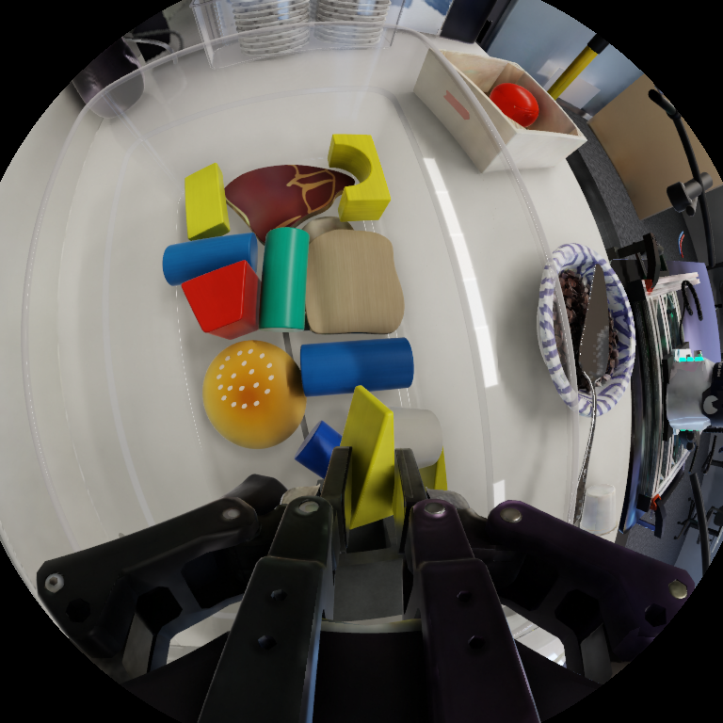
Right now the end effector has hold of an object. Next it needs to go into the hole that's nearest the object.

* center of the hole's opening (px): [362, 530]
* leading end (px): [359, 500]
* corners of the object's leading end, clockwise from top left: [328, 486], [368, 475], [395, 515], [349, 531]
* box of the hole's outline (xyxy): [338, 511, 391, 554]
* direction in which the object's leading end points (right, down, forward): [0.09, 0.96, 0.26]
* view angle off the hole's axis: 56°
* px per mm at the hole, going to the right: 2.2

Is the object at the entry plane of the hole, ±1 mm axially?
no
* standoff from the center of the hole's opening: 16.3 mm
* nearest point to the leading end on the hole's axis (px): [358, 500]
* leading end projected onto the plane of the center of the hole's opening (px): [364, 530]

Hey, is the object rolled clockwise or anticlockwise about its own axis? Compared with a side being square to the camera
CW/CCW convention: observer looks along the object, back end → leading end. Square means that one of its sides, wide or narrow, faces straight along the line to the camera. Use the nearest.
anticlockwise

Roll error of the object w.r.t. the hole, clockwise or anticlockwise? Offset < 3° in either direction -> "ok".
anticlockwise

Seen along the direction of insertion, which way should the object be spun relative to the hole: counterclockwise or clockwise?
It should be spun clockwise.

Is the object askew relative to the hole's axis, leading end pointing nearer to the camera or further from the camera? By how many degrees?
further, 16°

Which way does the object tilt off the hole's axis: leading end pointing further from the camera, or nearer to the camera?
further
